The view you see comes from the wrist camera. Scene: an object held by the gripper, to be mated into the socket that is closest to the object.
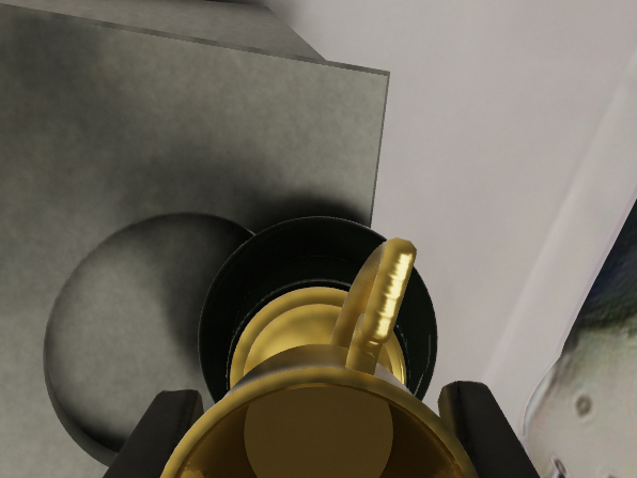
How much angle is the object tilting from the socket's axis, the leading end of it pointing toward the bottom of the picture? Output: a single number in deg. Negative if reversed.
+1
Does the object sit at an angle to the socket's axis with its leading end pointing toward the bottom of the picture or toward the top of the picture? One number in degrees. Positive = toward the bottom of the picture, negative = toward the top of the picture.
+1
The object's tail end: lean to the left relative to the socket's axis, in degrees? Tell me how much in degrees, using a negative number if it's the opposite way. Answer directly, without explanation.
+15
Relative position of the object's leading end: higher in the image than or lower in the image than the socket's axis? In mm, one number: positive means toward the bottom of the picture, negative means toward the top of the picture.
-1
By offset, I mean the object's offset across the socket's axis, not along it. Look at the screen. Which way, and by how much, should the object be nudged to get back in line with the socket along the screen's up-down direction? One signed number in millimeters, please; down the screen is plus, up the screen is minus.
+1 mm
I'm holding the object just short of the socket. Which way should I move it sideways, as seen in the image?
Left.
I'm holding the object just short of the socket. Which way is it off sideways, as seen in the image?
Right.
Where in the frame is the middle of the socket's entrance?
(180, 343)
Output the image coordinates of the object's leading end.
(318, 337)
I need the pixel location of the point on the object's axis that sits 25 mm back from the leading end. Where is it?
(318, 366)
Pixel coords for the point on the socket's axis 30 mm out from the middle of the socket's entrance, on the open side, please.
(200, 382)
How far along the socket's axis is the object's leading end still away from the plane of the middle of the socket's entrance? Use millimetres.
Hard to tell when looking along the axis: probably 0 to 18 mm. A side view would help.
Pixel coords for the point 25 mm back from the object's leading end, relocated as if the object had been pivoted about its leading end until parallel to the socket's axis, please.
(356, 367)
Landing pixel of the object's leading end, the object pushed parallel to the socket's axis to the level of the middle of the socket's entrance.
(309, 330)
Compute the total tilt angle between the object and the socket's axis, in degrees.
15°
